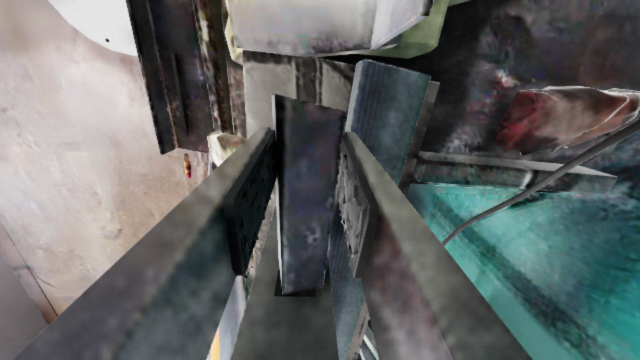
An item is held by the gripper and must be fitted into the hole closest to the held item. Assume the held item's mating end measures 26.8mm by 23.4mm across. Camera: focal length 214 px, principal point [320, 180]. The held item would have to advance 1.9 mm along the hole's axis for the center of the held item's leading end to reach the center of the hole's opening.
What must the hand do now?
Turn the item 12° clockwise, as seen from its back end. Then slide it straight in.
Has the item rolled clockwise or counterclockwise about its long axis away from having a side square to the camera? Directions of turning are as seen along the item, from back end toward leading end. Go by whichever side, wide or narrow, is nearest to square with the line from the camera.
Counterclockwise
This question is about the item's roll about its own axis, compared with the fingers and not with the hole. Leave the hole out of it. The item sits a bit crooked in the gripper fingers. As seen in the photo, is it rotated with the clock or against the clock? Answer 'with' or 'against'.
against
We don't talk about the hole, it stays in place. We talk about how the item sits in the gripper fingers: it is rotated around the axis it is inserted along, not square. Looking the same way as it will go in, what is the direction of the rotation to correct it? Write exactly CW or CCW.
CW
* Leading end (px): [299, 272]
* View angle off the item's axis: 45°
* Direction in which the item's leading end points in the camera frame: [-0.07, 0.93, 0.37]
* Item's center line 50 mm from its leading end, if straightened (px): [302, 194]
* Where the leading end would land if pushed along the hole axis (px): [299, 274]
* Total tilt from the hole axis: 1°
